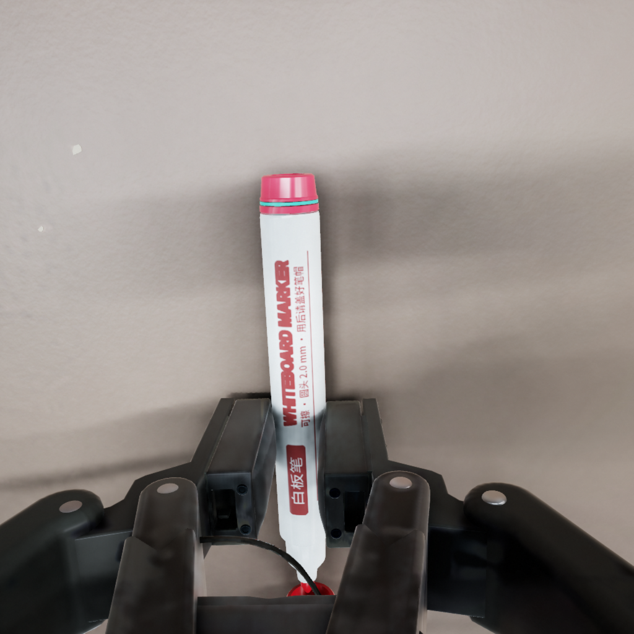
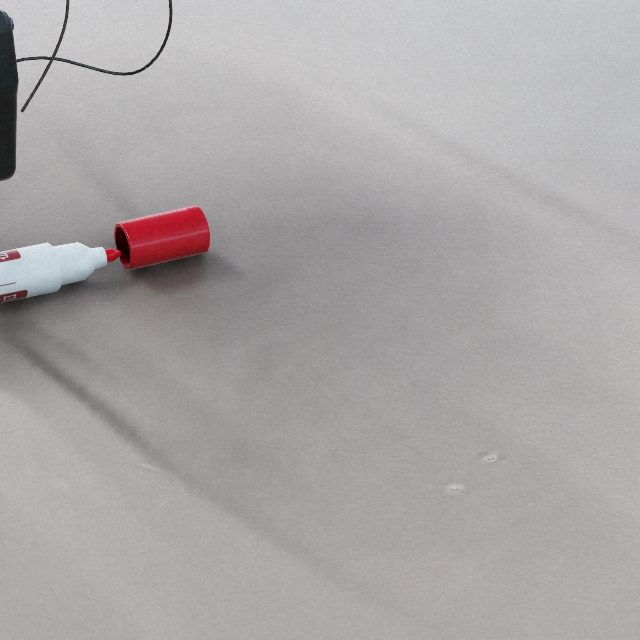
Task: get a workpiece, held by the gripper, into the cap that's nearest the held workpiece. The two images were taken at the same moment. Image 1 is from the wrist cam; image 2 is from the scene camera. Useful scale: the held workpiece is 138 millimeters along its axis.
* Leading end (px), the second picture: [120, 253]
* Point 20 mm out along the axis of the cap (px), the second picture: [66, 259]
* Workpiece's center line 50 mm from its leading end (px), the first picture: [301, 460]
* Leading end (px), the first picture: [307, 591]
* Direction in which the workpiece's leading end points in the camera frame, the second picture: [0.90, -0.20, 0.38]
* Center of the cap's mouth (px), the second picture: [122, 246]
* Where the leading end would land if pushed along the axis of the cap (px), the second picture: [124, 252]
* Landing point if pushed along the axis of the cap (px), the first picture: [308, 594]
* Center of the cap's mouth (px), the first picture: [310, 598]
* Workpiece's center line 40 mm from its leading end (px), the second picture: [7, 276]

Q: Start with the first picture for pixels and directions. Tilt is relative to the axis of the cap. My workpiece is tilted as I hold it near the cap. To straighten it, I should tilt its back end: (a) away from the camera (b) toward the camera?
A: a

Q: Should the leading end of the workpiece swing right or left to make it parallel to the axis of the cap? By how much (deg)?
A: Left, 1°

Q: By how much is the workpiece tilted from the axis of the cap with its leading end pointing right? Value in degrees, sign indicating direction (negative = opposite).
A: 1
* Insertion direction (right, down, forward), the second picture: [0.90, -0.23, 0.37]

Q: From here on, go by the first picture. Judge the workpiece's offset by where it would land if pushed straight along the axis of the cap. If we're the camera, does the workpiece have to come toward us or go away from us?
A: toward us

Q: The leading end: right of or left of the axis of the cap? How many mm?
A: Left, 0.8 mm

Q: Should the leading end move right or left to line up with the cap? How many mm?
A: Right, 0.8 mm

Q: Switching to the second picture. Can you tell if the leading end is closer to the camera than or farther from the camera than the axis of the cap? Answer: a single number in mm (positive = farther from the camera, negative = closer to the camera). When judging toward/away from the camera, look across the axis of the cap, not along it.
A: -0.1
